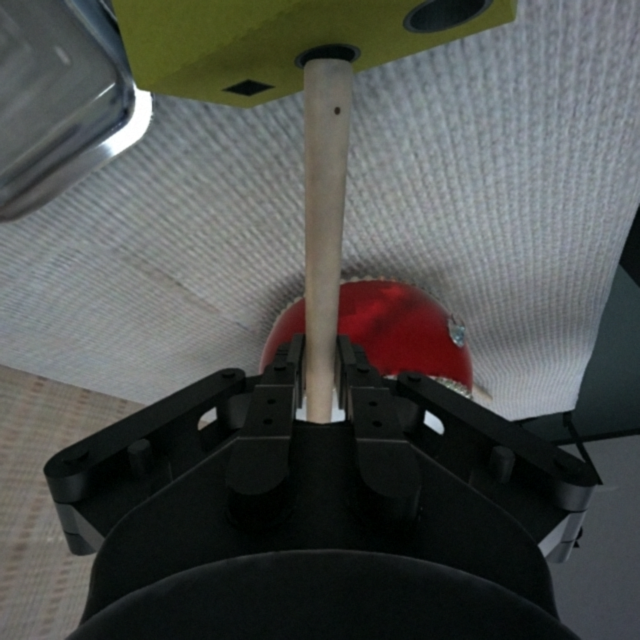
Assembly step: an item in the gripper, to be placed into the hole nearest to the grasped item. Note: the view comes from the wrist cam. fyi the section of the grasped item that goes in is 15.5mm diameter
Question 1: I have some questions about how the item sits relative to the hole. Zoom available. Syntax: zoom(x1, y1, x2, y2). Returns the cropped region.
zoom(170, 0, 490, 320)
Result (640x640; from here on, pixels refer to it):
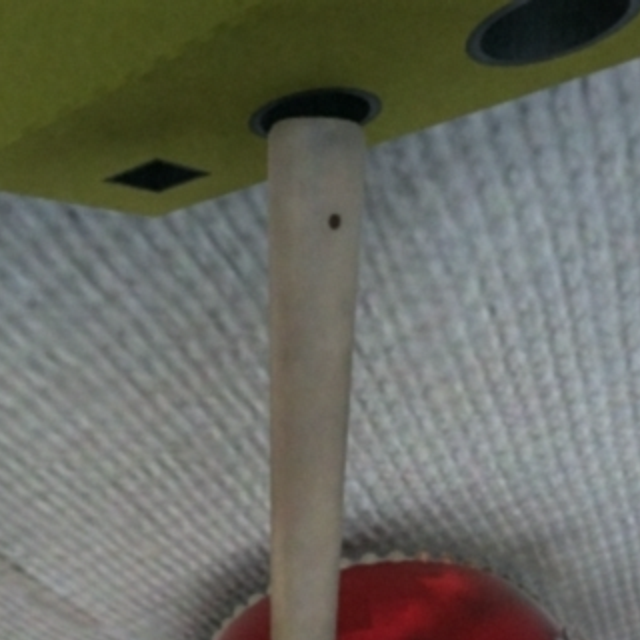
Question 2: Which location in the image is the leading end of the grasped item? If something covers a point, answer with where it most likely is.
(317, 121)
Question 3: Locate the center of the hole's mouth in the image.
(315, 117)
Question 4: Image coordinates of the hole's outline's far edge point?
(316, 136)
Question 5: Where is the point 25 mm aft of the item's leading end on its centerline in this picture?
(312, 303)
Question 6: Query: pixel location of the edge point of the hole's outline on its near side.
(313, 94)
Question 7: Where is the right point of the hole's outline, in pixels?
(371, 108)
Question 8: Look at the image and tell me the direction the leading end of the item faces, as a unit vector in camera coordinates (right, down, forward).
[0.02, -0.83, -0.55]
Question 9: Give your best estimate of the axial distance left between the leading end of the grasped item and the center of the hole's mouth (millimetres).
3 mm
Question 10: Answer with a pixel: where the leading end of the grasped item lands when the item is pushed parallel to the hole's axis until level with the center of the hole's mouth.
(315, 94)
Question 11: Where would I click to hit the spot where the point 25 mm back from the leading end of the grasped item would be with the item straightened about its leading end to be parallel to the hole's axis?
(330, 302)
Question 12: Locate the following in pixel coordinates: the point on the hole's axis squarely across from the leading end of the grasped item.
(316, 141)
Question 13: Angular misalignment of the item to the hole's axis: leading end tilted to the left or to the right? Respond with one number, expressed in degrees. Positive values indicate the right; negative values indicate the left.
7
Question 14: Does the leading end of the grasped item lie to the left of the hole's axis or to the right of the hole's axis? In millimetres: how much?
0 mm
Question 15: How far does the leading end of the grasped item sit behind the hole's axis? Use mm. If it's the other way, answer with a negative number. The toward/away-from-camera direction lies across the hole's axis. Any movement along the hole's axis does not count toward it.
-9
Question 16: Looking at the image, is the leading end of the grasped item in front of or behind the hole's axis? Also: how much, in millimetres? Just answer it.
in front, 9 mm
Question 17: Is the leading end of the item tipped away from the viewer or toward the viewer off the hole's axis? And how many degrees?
toward, 9 degrees
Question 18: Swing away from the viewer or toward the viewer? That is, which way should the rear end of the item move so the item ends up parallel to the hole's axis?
toward
